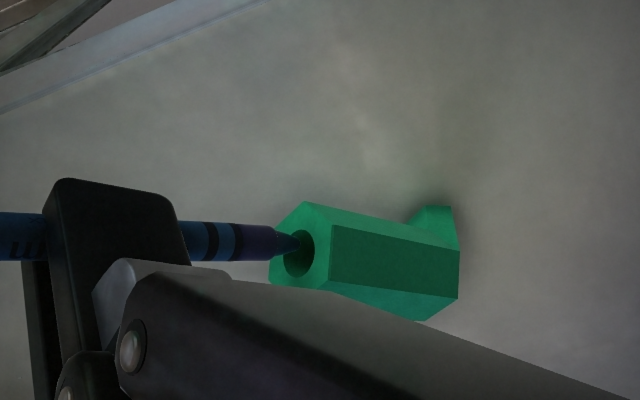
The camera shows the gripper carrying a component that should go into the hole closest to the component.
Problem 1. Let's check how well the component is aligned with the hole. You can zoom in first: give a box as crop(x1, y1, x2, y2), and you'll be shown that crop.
crop(190, 170, 350, 330)
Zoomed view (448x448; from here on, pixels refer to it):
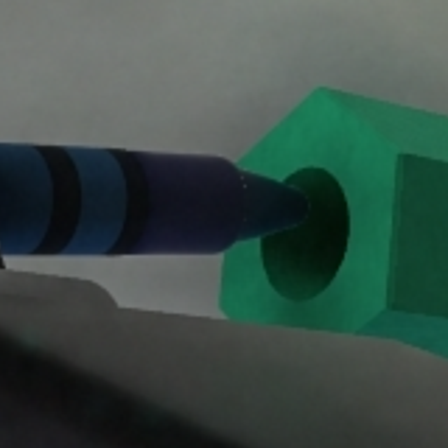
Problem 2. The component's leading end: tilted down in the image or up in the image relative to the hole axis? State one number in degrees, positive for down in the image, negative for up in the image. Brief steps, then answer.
Leading end at (303, 207)
20 mm back along its center line: (99, 201)
If it were straight, that would be at (96, 169)
The difference has a component of 31.0 px down in the image
At about 13.66 px/mm, that's 31.0 / 13.66 = 2.3 mm
Its rear end leans asin(2.3 / 20) = 7° that way, so its leading end points up in the image
Answer: -7
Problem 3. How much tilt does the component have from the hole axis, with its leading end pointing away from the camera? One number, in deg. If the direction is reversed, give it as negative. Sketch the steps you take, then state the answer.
If it were straight, the component would be seen about 51° from end-on
It's seen about 48° from end-on
Its rear end leans 51 - 48 = 3° closer to the camera, so its leading end points farther from the camera
Answer: 3
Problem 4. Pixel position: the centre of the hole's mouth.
(304, 233)
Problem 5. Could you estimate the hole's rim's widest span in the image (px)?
136 px
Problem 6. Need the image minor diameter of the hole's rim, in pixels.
86 px
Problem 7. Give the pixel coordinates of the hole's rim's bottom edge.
(292, 301)
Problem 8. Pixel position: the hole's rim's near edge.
(347, 241)
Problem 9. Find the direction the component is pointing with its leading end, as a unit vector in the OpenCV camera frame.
[0.73, 0.06, 0.69]
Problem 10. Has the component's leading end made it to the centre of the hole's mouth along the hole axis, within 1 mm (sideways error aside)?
yes
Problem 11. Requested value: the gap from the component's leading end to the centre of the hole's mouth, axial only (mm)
0.7 mm
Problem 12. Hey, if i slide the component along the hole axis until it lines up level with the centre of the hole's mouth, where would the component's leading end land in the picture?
(309, 208)
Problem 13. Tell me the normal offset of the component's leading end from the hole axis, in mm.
2.1 mm
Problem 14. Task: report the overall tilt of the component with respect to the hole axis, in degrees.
7°
